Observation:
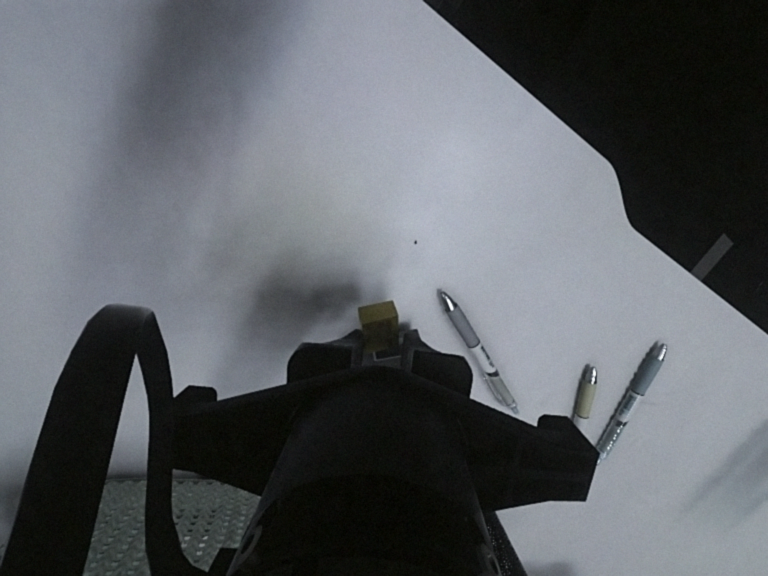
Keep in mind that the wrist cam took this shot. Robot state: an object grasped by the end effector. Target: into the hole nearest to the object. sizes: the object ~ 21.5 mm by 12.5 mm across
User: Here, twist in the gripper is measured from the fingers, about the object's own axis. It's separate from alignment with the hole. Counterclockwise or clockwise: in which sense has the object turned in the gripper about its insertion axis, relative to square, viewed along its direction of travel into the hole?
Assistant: Counterclockwise

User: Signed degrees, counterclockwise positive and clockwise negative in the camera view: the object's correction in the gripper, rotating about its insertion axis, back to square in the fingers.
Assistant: -18°

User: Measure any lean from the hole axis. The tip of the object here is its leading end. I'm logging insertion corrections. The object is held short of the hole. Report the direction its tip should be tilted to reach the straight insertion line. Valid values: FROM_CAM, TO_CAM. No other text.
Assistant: TO_CAM

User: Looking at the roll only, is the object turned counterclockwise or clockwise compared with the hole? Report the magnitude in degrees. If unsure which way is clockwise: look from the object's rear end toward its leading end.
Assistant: 4° counterclockwise

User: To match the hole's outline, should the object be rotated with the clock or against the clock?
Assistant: with

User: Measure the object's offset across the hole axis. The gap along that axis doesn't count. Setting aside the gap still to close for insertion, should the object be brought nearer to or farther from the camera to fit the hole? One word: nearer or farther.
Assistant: farther

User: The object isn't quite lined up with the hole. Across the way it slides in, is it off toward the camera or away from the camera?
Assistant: toward

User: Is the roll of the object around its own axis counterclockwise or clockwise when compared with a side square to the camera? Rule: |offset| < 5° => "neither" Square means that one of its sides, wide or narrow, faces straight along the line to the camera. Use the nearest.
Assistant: counterclockwise

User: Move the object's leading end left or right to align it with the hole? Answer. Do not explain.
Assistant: right

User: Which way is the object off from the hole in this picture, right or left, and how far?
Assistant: Left, 7.4 mm
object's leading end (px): [380, 342]
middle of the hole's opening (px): [391, 348]
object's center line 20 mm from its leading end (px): [378, 324]
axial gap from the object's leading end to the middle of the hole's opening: 17.9 mm
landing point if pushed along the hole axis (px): [381, 360]
